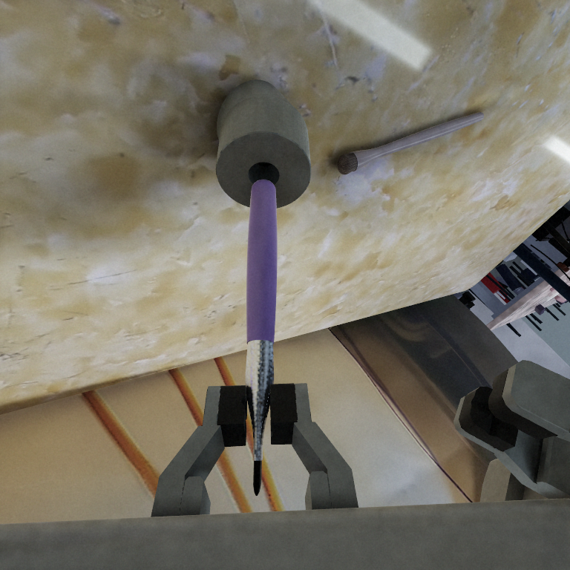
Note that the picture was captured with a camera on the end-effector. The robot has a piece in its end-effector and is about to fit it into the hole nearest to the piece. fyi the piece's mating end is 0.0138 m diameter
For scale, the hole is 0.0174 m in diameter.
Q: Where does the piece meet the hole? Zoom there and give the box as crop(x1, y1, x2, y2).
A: crop(210, 130, 340, 260)
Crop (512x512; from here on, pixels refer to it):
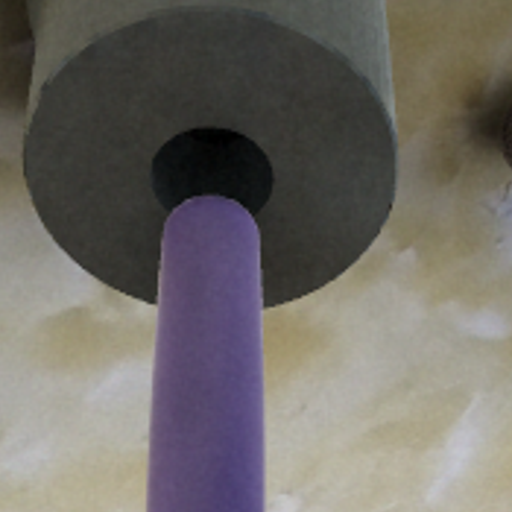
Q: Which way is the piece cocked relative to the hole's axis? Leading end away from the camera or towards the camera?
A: towards
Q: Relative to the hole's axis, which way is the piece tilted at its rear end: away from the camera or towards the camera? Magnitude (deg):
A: 9° away
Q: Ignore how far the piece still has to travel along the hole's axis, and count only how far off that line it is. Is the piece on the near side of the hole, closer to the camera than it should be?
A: Yes
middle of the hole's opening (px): (211, 179)
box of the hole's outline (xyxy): [150, 127, 273, 227]
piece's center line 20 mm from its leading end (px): (209, 332)
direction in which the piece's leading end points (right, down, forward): [-0.01, -0.91, 0.42]
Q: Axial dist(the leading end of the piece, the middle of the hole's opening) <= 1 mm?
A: no
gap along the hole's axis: 12 mm
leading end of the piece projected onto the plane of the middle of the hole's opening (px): (213, 153)
